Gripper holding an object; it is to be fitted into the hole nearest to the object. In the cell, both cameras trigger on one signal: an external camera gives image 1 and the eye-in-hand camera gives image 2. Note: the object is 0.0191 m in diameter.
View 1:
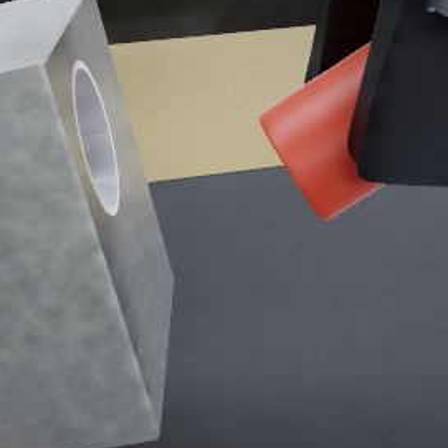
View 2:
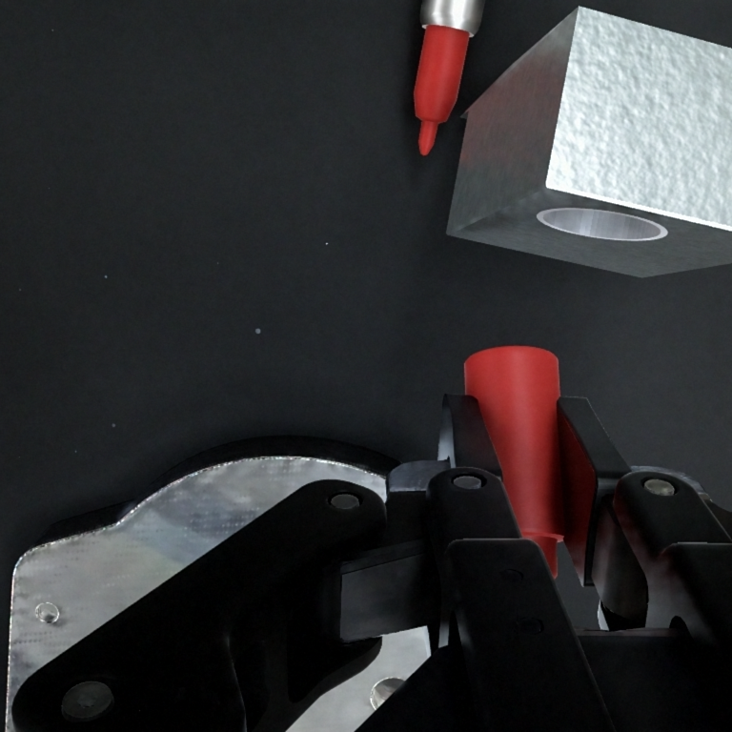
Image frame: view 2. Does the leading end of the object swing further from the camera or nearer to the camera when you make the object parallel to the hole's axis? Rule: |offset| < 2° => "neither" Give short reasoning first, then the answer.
If it were straight, the object would be seen about 87° from end-on
It's seen about 70° from end-on
Its rear end leans 87 - 70 = 17° nearer to the camera, so its leading end points further from the camera
Answer: Nearer
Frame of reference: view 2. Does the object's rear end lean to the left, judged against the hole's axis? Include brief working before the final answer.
Leading end at (510, 361)
30 mm back along its center line: (517, 505)
If it were straight, that would be at (484, 503)
The difference has a component of 33.4 px to the right
At about 5.05 px/mm, that's 33.4 / 5.05 = 6.6 mm
Its rear end leans asin(6.6 / 30) = 13° that way, so its leading end points to the left
Answer: No
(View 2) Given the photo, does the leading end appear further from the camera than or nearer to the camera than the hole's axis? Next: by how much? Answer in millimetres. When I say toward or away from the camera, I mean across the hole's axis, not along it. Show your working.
View 2: leading end at (510, 361), hole at (600, 225)
View 1: leading end at (290, 169), hole at (97, 138)
Let g be the gap along the axis, d the offset away from view 2's camera, and s the offset to the right in view 2
s ≈ -12.7 mm
In view 2 it looks 29.9 mm out along the axis: 0.98 g + 0.21 d + 0.01 s = 29.9
In view 1 it looks 10.9 mm across the axis (down is positive): 0.77 d - 0.64 s = 10.9
Solving: g = 29.9 mm, d = 3.6 mm
Answer: Further, 3.6 mm
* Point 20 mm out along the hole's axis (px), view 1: (216, 111)
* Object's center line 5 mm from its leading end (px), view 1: (319, 151)
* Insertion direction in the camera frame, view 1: [-0.97, 0.19, 0.17]
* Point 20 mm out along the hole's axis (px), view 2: (582, 323)
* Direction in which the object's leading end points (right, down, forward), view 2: [0.02, -0.94, 0.33]
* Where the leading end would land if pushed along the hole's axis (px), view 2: (536, 219)
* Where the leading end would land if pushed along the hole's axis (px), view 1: (103, 209)
